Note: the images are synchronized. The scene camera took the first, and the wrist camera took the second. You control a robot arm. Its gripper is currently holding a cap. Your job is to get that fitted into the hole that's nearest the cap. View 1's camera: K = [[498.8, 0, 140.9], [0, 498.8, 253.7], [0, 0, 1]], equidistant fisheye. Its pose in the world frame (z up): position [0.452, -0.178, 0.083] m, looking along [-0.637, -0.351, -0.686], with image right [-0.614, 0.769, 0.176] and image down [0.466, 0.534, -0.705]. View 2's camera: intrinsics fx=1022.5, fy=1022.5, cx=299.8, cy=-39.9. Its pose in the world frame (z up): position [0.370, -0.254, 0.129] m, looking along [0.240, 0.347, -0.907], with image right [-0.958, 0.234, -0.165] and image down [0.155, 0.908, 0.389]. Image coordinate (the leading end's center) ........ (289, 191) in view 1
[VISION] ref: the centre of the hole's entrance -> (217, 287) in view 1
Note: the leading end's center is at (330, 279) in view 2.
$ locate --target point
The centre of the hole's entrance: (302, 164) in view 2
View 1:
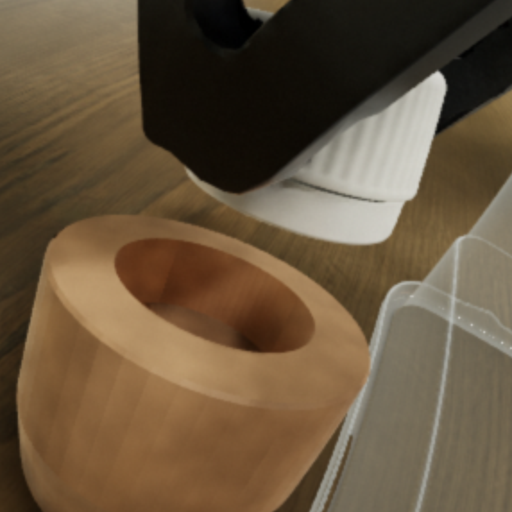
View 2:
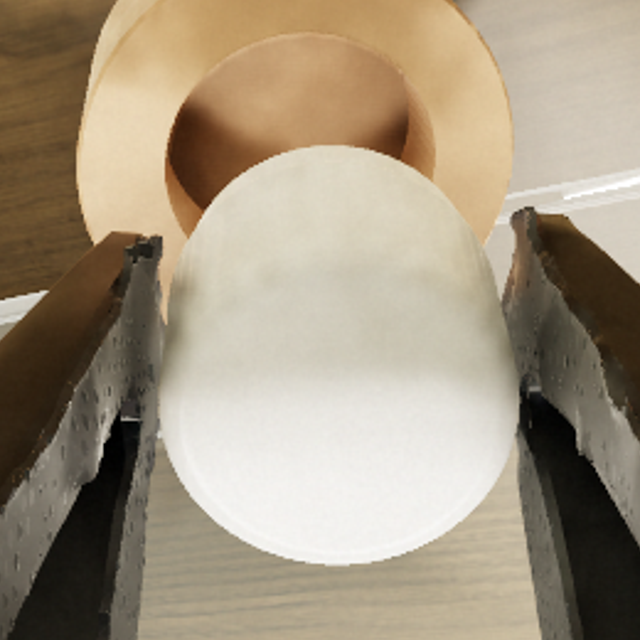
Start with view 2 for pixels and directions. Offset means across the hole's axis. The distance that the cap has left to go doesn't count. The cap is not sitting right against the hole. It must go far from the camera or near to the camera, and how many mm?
Near to the camera, by 5 mm.
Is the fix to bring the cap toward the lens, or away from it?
Toward the lens, 5 mm.
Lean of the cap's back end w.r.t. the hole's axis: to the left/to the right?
Left
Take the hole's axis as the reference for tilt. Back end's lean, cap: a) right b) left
b
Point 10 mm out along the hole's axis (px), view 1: (241, 226)
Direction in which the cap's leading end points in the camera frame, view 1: [-0.19, 0.85, 0.48]
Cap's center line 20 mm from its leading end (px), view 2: (339, 409)
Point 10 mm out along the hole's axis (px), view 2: (315, 202)
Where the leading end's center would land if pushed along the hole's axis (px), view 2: (305, 202)
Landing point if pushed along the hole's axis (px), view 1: (243, 303)
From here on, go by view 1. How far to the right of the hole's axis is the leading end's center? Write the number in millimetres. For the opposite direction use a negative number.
4
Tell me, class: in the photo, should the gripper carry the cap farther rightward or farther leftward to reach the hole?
It should carry it farther leftward.
